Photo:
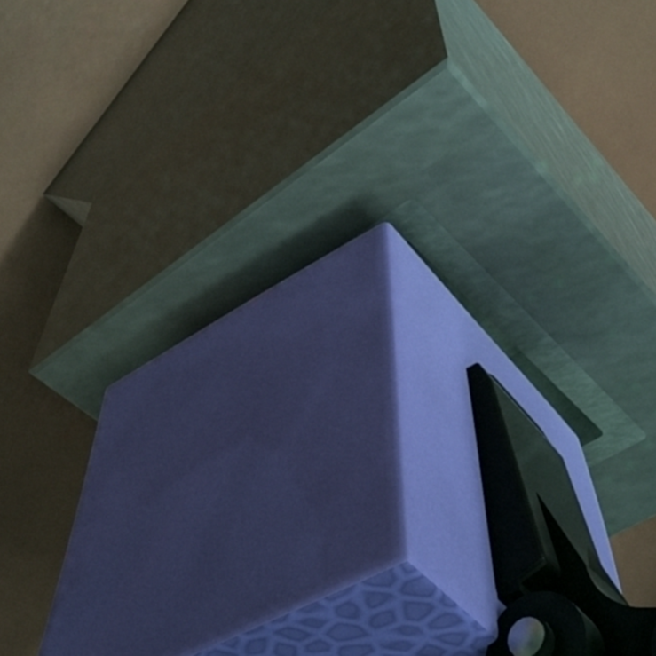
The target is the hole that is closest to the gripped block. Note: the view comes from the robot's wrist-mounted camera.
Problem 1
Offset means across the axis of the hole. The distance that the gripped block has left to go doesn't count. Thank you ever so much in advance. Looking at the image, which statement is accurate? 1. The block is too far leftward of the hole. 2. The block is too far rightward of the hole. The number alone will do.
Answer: 1

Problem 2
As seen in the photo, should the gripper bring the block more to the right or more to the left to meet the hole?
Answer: It should bring it more to the right.

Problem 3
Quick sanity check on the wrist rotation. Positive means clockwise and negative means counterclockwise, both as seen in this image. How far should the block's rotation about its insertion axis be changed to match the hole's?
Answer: -4°

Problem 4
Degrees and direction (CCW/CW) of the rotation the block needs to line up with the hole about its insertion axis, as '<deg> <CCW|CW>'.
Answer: 4 CCW

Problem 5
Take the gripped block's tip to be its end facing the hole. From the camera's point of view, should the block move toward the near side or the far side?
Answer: Toward the far side.

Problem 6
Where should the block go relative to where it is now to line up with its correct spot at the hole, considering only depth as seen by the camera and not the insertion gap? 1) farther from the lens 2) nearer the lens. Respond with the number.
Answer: 1

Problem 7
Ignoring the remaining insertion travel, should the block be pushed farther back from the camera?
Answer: Yes.
